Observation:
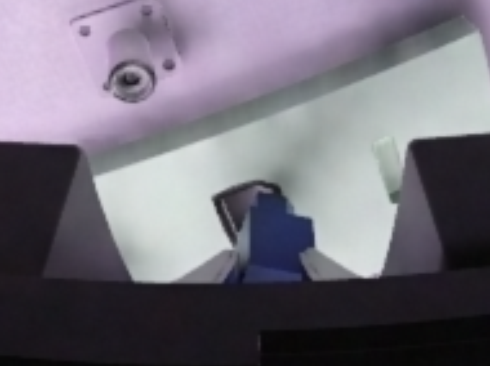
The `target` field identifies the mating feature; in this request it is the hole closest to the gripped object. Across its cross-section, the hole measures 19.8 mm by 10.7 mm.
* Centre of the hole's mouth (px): [259, 225]
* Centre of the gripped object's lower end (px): [265, 227]
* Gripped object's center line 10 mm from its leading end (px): [266, 257]
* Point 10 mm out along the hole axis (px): [270, 253]
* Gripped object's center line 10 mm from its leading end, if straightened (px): [277, 256]
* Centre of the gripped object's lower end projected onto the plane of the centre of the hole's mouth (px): [260, 213]

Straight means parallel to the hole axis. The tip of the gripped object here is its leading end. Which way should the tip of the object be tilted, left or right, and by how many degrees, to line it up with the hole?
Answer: Left, 11 degrees

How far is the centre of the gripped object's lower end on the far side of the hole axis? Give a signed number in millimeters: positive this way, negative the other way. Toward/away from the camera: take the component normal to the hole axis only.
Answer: -3.0

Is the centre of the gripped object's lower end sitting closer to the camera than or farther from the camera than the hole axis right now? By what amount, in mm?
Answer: 3.0 mm closer

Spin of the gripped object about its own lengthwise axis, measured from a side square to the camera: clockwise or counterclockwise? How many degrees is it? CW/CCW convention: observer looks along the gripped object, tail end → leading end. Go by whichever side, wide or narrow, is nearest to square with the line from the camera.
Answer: 16 degrees clockwise

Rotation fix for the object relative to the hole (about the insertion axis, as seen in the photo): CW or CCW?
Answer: CCW

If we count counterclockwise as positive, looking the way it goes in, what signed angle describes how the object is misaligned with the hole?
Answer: -33°

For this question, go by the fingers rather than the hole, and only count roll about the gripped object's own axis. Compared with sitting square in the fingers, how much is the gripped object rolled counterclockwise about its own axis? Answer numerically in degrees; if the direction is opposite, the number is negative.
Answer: -17
